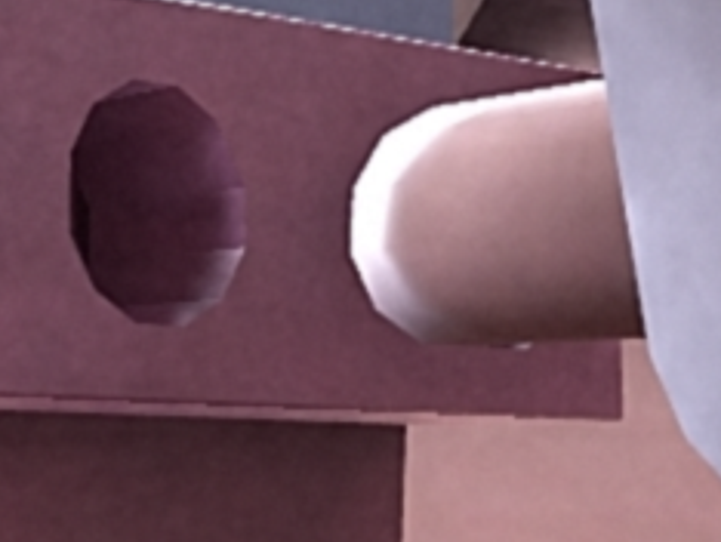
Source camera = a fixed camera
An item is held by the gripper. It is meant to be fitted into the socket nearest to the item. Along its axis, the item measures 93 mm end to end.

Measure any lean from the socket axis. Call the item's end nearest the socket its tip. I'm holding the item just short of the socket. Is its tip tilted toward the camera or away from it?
Away from the camera.
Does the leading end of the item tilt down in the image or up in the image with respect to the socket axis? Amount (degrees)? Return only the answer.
up, 3°
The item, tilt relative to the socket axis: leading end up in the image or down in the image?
up
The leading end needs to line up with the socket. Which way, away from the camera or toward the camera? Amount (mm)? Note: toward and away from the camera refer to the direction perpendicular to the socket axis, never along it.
toward, 0.4 mm
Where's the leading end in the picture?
(453, 226)
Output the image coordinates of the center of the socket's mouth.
(158, 202)
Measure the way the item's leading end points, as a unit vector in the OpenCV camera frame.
[-0.30, 0.03, 0.95]
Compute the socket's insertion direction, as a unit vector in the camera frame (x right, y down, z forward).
[-0.56, 0.11, 0.82]
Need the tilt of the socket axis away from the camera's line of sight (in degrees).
41°
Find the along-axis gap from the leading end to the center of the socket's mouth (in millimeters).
21.7 mm
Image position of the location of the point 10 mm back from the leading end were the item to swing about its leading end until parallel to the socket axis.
(617, 209)
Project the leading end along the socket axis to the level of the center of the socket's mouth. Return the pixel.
(170, 257)
